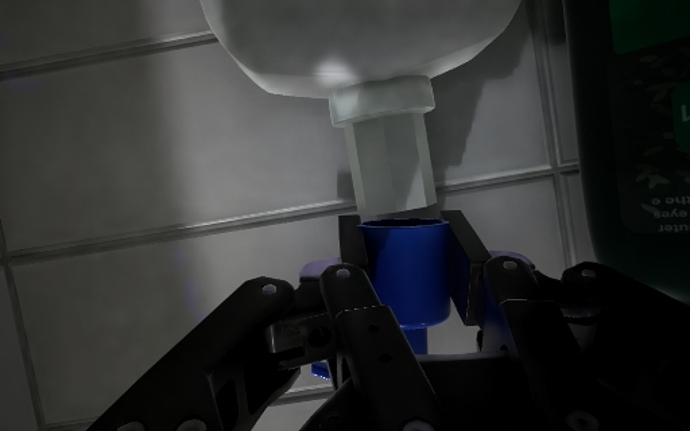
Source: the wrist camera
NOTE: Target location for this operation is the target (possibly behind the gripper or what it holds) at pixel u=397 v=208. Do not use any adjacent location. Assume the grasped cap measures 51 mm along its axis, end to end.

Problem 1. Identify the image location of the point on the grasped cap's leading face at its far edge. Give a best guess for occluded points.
(401, 218)

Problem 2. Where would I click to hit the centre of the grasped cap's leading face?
(402, 222)

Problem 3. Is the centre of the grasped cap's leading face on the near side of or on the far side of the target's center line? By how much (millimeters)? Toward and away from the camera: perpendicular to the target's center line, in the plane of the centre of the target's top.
Hard to tell from this view: probably between 18 mm to the near side and 6 mm to the far side. I'd look again from closer, or from another side.

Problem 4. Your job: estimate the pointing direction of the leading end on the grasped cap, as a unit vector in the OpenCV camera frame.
[-0.04, -1.00, -0.08]

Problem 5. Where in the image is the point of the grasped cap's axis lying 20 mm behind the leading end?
(404, 283)

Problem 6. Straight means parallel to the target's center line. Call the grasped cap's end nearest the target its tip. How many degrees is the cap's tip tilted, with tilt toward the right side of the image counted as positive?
7°

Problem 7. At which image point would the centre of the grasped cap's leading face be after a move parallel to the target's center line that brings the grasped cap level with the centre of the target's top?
(399, 207)
